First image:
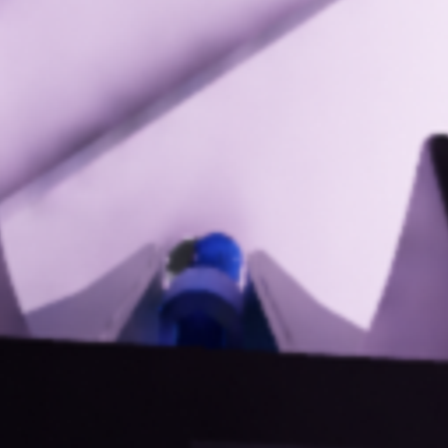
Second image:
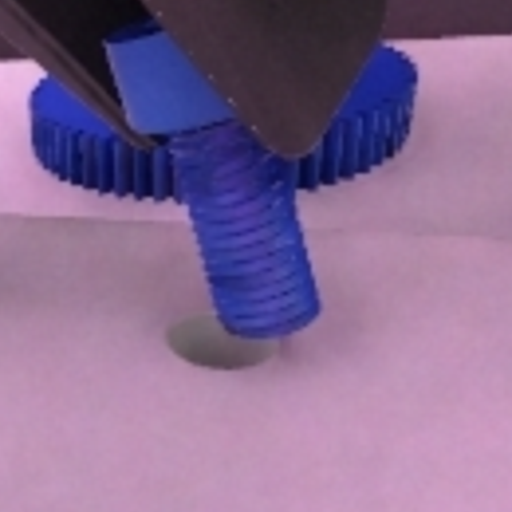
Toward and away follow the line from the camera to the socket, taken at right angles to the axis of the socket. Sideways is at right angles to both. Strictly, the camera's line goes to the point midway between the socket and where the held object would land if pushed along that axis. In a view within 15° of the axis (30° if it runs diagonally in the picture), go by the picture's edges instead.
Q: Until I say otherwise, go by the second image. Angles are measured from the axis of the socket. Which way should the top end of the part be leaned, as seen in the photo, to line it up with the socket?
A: Right
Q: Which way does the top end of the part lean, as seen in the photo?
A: Left
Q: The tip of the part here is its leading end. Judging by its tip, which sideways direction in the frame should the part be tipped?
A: Left
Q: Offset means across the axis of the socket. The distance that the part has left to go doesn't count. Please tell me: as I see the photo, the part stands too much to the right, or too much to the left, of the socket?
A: Too much to the right
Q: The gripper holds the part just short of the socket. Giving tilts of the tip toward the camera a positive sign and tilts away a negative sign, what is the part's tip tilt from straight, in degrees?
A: +5°
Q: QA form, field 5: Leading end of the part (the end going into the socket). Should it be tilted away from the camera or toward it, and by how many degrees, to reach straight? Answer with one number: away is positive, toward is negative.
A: 5°
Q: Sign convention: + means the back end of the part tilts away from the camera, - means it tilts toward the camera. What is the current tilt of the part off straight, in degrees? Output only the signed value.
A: +5
